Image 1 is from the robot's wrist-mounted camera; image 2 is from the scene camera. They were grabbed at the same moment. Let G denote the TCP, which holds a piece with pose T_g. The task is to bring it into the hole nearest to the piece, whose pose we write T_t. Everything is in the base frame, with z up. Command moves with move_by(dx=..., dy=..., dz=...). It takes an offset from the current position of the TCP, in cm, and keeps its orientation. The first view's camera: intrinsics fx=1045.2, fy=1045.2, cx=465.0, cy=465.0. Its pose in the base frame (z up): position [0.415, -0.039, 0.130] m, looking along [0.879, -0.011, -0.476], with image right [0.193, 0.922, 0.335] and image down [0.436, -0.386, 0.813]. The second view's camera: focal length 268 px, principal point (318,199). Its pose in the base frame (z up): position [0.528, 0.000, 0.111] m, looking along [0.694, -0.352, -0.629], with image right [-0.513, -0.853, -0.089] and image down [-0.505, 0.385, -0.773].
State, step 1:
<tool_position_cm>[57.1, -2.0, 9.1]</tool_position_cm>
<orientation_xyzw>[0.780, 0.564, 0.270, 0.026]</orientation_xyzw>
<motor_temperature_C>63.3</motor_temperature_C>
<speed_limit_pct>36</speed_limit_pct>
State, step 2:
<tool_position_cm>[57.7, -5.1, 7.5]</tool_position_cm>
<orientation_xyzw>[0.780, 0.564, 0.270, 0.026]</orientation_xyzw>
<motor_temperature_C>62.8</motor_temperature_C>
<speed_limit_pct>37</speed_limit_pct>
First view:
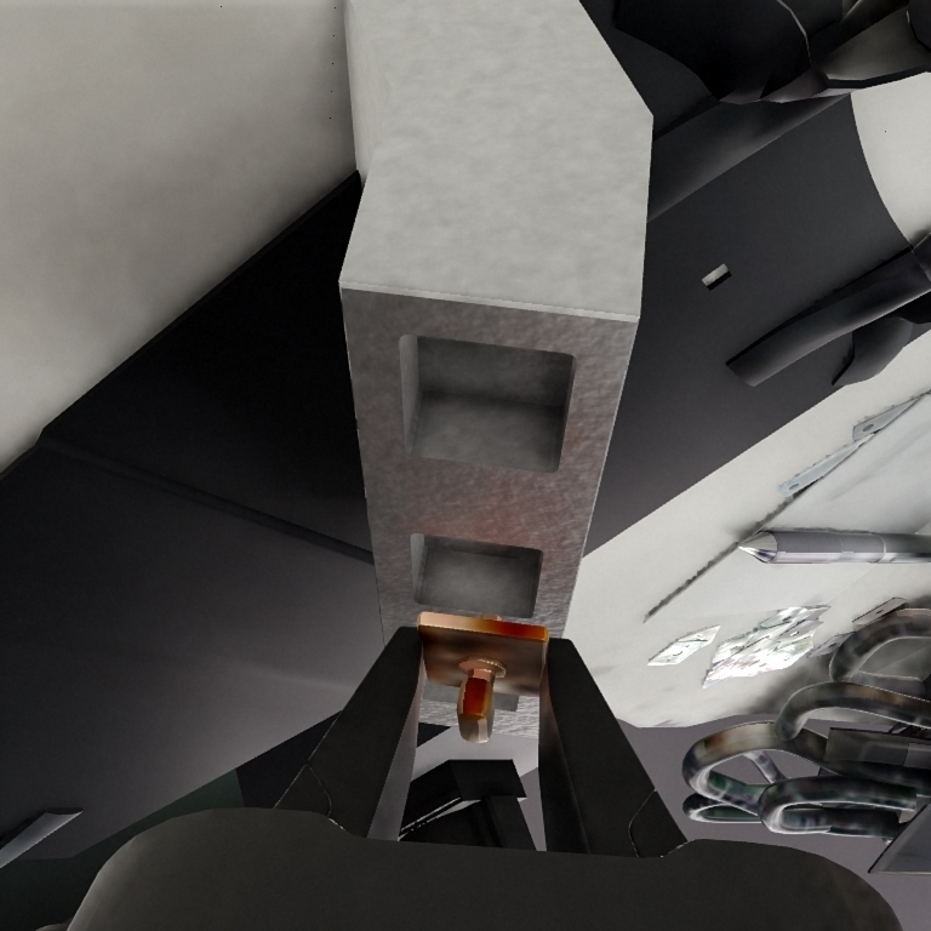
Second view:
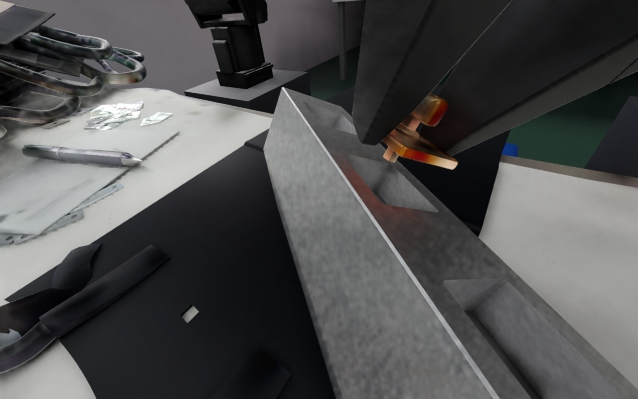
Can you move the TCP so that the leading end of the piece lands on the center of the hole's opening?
move_by(dx=0.0, dy=0.0, dz=-0.7)

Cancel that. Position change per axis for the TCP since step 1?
[0.6, -3.1, -1.6]
